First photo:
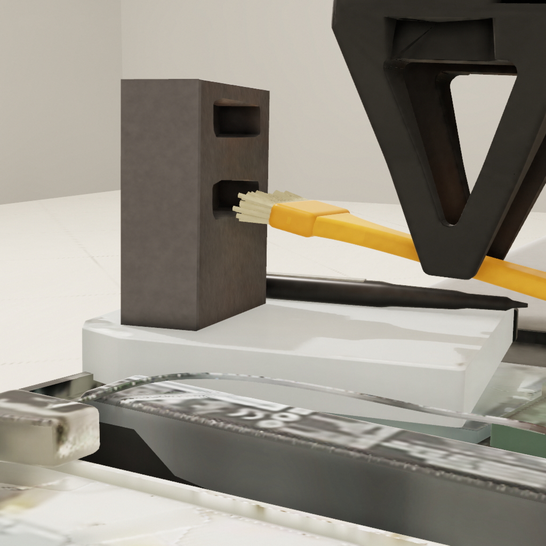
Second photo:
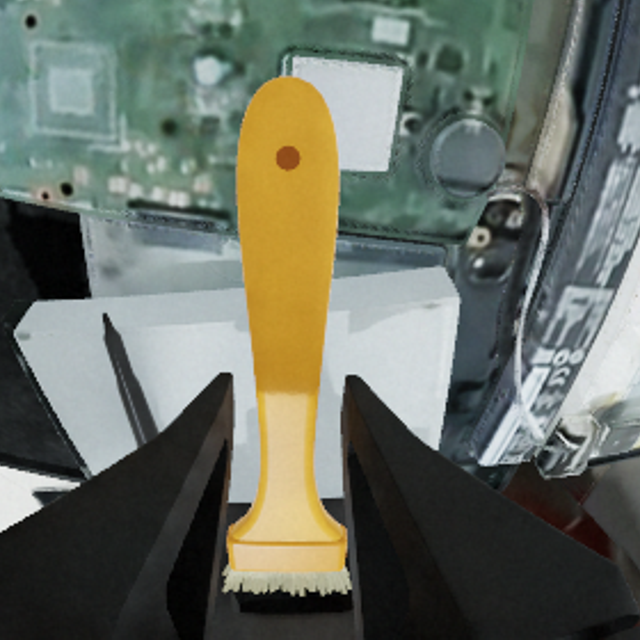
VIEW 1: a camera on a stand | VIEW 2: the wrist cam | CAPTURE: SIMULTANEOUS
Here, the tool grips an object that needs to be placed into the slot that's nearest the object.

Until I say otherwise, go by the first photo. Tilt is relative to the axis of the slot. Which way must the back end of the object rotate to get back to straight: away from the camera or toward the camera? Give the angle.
Away from the camera, 5°

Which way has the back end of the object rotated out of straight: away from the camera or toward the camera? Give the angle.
Toward the camera, 5°

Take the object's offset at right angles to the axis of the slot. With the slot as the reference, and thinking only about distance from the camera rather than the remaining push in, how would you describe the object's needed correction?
Closer to the camera

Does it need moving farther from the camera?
No.

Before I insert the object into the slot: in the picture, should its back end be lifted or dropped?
Lifted

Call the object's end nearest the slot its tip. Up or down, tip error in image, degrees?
Up 12°

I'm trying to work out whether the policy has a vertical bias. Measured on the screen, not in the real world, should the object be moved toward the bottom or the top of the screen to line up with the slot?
Top
